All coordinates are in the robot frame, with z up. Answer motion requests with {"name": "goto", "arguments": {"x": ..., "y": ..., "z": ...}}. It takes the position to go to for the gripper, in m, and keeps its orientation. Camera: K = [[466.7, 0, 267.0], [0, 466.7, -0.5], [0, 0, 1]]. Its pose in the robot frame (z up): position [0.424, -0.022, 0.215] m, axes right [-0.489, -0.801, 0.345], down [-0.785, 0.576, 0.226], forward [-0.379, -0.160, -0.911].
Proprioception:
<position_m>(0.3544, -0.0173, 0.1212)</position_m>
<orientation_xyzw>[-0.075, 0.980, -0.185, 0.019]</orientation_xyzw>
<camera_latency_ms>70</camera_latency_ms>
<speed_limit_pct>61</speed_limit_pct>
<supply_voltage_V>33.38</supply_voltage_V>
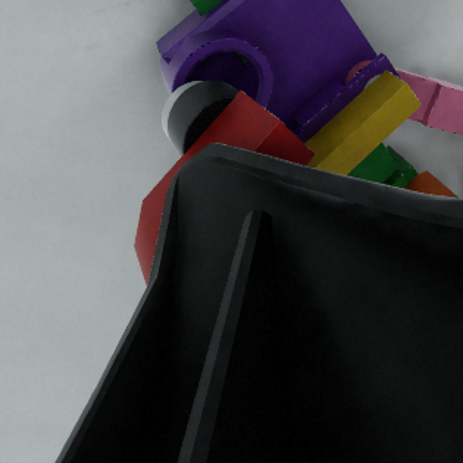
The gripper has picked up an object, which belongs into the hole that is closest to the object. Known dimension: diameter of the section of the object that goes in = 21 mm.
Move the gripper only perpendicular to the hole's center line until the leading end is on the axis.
{"name": "goto", "arguments": {"x": 0.3524, "y": -0.0291, "z": 0.1212}}

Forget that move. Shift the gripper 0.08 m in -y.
{"name": "goto", "arguments": {"x": 0.3544, "y": -0.0973, "z": 0.1212}}
